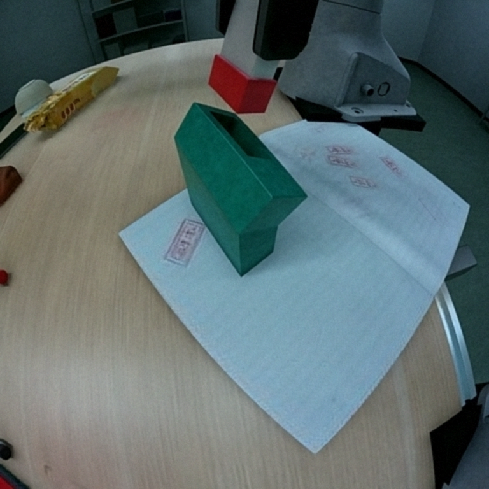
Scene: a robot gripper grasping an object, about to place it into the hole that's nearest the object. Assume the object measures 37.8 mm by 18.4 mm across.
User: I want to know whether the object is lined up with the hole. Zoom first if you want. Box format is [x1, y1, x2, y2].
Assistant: [140, 10, 350, 220]
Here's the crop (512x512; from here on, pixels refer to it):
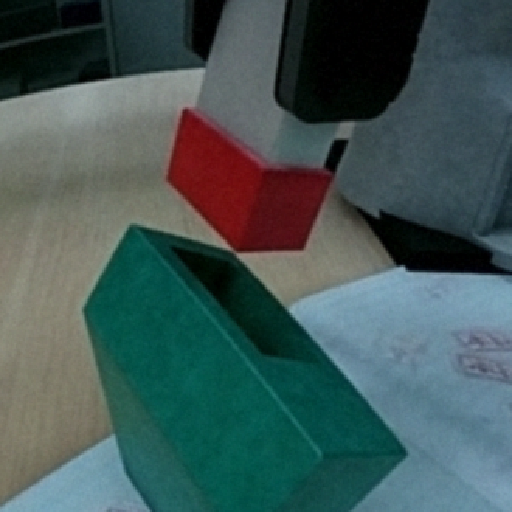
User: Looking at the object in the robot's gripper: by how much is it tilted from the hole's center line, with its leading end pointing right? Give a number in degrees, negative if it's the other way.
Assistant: 16
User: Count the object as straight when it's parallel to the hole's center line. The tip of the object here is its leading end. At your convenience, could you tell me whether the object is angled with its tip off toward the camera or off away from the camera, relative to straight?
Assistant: Away
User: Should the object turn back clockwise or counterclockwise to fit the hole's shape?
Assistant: counterclockwise
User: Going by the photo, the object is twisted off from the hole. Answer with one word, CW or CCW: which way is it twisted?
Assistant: CW
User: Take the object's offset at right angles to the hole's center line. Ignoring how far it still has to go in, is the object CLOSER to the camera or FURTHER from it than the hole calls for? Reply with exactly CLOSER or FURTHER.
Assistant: FURTHER
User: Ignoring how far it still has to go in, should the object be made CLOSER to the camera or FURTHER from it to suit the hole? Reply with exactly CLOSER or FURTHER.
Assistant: CLOSER
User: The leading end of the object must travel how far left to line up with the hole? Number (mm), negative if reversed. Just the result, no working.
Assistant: -15.0
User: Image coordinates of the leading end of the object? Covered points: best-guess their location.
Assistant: [231, 212]
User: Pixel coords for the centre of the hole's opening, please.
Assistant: [244, 302]
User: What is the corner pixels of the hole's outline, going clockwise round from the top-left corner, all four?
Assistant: [167, 245], [230, 262], [323, 364], [262, 355]
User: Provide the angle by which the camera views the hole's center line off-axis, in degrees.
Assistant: 72°
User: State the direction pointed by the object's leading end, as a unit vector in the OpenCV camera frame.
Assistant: [-0.27, 0.50, 0.82]
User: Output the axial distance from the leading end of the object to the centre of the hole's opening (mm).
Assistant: 14.8 mm
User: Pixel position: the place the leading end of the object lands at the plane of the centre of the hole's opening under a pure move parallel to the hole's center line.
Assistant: [198, 260]
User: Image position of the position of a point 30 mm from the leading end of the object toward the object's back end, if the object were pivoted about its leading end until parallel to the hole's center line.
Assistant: [305, 113]
